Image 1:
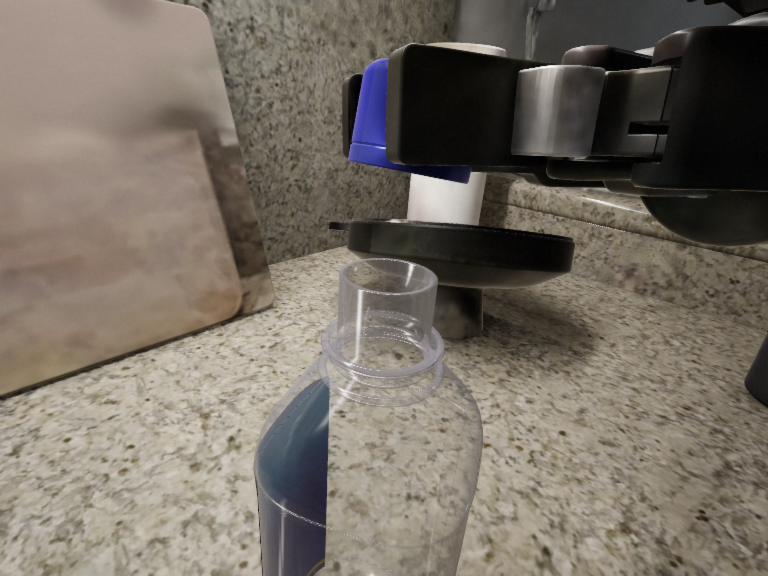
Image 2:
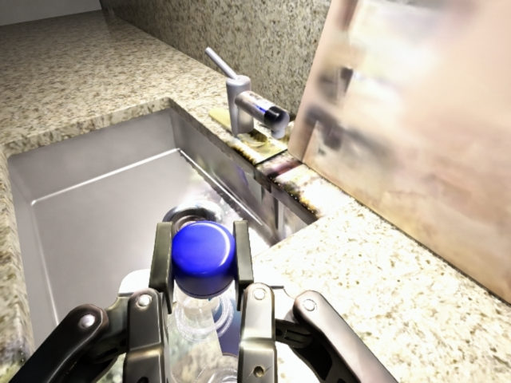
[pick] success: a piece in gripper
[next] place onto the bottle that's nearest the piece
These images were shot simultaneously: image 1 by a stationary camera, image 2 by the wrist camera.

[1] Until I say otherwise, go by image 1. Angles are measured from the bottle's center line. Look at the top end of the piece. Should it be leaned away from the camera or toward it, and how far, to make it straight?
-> Toward the camera, 8 degrees
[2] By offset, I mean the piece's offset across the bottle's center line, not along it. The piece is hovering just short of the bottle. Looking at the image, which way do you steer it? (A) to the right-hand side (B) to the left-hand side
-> B
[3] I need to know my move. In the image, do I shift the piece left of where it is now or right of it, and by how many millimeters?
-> Left of it, 2.6 mm
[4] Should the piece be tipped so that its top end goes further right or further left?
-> left
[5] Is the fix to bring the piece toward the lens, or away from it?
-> Toward the lens, 10.0 mm.
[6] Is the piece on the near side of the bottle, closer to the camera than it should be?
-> No
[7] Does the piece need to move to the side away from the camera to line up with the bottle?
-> No
